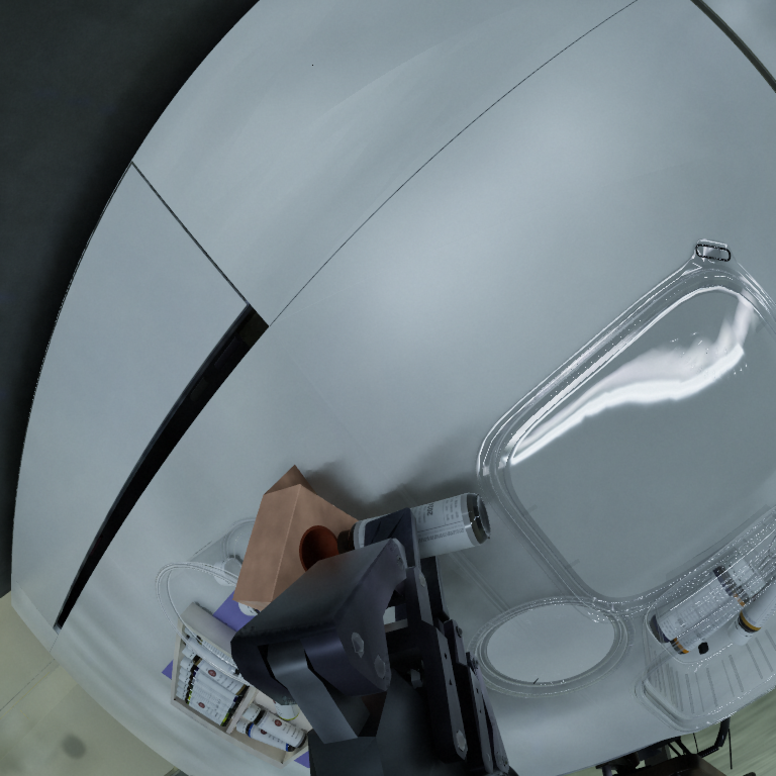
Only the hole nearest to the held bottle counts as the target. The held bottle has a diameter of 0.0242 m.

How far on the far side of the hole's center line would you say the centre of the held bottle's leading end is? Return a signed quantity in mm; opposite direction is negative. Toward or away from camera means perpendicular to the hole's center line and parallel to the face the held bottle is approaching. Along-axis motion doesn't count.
+13.4

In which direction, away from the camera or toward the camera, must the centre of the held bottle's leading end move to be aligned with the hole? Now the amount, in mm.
Toward, 13.4 mm

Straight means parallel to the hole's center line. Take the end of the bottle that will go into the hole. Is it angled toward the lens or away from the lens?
Toward the lens
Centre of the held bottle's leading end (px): (347, 548)
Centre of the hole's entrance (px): (321, 553)
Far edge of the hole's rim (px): (339, 551)
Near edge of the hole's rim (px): (301, 556)
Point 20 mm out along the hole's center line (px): (351, 549)
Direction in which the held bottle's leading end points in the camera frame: [-0.89, 0.34, 0.31]
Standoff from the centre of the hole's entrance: 5.0 mm
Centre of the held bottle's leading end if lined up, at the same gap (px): (328, 552)
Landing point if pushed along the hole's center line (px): (340, 549)
